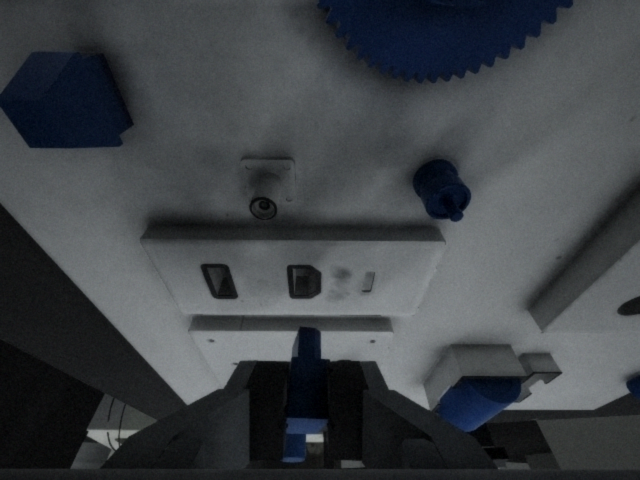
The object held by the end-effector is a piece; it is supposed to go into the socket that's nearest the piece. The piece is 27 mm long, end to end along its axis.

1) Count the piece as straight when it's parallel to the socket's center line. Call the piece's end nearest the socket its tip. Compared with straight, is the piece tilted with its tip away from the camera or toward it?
It's tilted with its tip toward the camera.

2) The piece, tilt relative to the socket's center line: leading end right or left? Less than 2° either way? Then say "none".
none

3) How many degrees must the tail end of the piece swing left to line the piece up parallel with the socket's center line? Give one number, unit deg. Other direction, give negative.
+0.1
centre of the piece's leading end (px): (306, 338)
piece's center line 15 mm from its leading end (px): (304, 383)
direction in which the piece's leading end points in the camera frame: [0.00, -0.71, 0.70]
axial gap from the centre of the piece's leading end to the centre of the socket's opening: 26 mm
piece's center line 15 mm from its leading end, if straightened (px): (304, 382)
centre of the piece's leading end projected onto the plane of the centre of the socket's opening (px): (308, 282)
